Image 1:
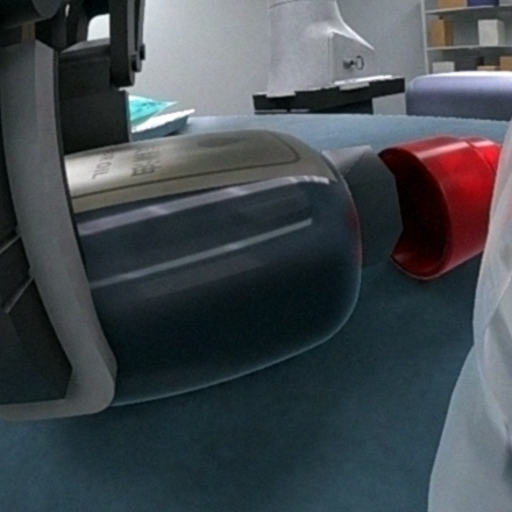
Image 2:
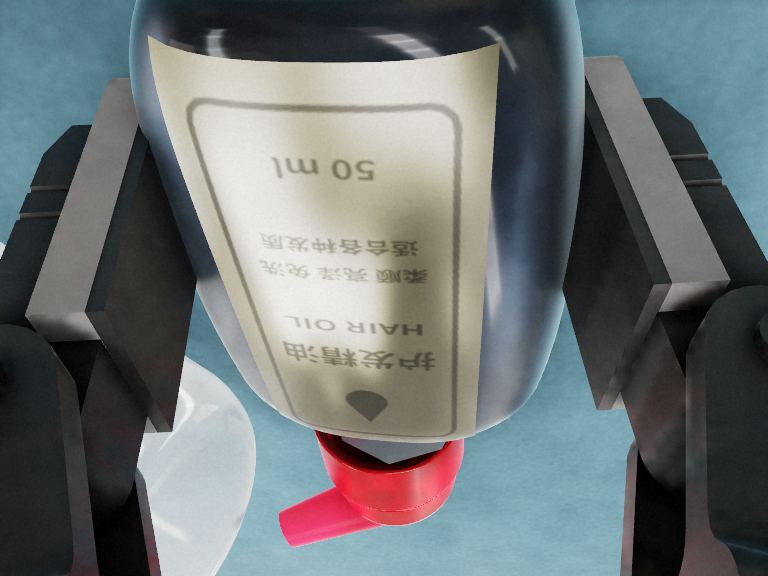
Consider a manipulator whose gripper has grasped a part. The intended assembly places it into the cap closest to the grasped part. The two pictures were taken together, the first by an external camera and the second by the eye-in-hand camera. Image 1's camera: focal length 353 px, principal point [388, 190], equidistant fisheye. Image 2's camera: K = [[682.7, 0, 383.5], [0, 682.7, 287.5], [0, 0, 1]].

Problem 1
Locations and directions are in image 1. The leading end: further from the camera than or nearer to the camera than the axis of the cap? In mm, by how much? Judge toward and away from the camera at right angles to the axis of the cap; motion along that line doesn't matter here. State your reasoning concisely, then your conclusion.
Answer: Image 1: leading end at [366, 203], cap at [402, 215]
Image 2: leading end at [397, 400], cap at [387, 404]
Let g be the gap along the axis, d the offset away from image 1's camera, and s the offset downward in image 1
s ≈ -5.1 mm
In image 1 it looks 6.6 mm out along the axis: 0.83 g + 0.56 d + 0.02 s = 6.6
In image 2 it looks 2.1 mm across the axis (right is positive): 0.95 d - 0.31 s = 2.1
Solving: g = 7.7 mm, d = 0.5 mm
So: 0.5 mm further

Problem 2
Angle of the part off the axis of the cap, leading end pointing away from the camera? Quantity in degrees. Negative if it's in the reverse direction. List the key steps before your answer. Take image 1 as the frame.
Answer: Leading end at [366, 203]
50 mm back along its center line: [125, 254]
If it were straight, that would be at [132, 278]
The difference has a component of 1.4 px nearer to the camera
At about 1.06 px/mm, that's 1.4 / 1.06 = 1.3 mm
Its rear end leans asin(1.3 / 50) = 1° that way, so its leading end points further from the camera
So: +1

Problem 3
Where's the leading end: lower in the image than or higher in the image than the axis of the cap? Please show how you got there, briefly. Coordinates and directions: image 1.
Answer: Leading end at [366, 203], cap at [402, 215]
Gap along the axis ≈ 7.7 mm
Pushed straight in, it lands at [394, 194]
Its miss has a component of 22.4 px toward the top of the picture
Scale that way ≈ 4.39 px/mm
Offset = 22.4 / 4.39 = 5.1 mm
So: Higher

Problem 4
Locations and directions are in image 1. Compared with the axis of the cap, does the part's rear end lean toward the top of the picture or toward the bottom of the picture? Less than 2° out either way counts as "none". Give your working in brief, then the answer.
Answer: Leading end at [366, 203]
50 mm back along its center line: [125, 254]
If it were straight, that would be at [132, 278]
The difference has a component of 24.9 px toward the top of the picture
At about 5.74 px/mm, that's 24.9 / 5.74 = 4.3 mm
Its rear end leans asin(4.3 / 50) = 5° that way, so its leading end points toward the bottom of the picture
So: Up
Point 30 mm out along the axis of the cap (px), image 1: [278, 260]
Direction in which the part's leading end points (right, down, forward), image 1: [0.81, -0.16, 0.56]
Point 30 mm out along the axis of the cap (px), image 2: [372, 308]
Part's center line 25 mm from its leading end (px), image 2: [388, 326]
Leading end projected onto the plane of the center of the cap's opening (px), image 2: [400, 422]
